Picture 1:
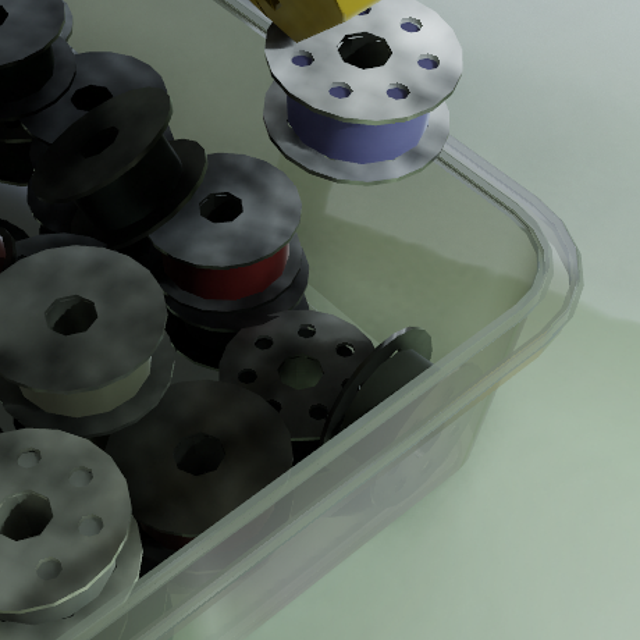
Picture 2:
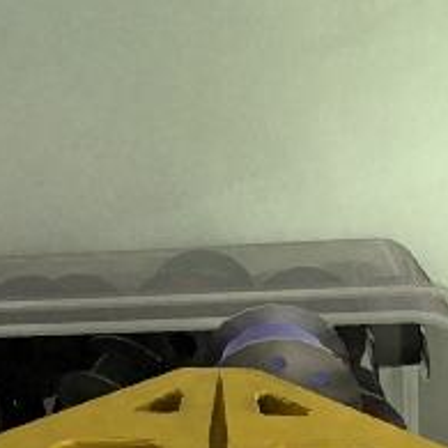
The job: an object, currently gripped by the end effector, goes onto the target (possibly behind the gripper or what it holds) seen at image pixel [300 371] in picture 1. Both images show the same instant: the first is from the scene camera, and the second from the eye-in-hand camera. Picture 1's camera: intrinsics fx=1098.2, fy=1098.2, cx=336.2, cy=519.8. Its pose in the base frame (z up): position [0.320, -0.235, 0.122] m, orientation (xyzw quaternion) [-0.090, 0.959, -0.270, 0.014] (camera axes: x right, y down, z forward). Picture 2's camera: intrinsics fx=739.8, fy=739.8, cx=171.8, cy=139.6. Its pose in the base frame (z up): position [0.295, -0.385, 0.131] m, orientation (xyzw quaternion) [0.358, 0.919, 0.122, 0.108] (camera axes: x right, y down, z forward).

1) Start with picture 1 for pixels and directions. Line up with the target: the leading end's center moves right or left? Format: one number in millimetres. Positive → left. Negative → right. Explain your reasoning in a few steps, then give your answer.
Leading end at (356, 117), target at (300, 371)
Gap along the axis ≈ 28.4 mm
Pushed straight on, it lands at (348, 294)
Its miss has a component of 46.5 px right
Scale that way ≈ 7.65 px/mm
Offset = 46.5 / 7.65 = 6.1 mm
So: 6.1
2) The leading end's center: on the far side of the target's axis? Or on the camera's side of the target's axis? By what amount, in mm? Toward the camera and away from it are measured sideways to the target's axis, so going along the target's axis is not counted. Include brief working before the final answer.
Picture 1: leading end at (356, 117), target at (300, 371)
Picture 2: leading end at (274, 370), target at (307, 340)
Let g be the gap along the axis, d the offset away from picture 1's camera, and s the offset to the right in picture 1
s ≈ 6.1 mm
In picture 1 it looks 28.1 mm out along the axis: 0.63 g + 0.78 d - 0.03 s = 28.1
In picture 2 it looks 3.8 mm out along the axis: 0.54 g - 0.6 d - 0.59 s = 3.8
Solving: g = 28.5 mm, d = 13.3 mm
So: Far side, 13.3 mm
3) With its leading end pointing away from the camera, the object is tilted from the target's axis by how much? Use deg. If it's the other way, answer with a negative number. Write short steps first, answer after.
If it were straight, the object would be seen about 52° from end-on
It's seen about 49° from end-on
Its back end leans 52 - 49 = 3° towards the camera, so its leading end points away from the camera
So: 3
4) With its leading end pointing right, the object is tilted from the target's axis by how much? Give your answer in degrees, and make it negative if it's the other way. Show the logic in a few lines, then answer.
Leading end at (356, 117)
10 mm back along its center line: (365, 40)
If it were straight, that would be at (360, 37)
The difference has a component of 5.4 px right
At about 9.61 px/mm, that's 5.4 / 9.61 = 0.6 mm
Its back end leans asin(0.6 / 10) = 3° that way, so its leading end points left
So: -3
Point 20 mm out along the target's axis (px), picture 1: (299, 257)
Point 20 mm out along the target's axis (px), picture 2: (315, 412)
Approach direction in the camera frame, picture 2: [0.11, -0.30, 0.95]
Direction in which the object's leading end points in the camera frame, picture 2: [0.04, -0.29, 0.96]
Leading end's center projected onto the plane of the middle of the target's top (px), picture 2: (271, 274)
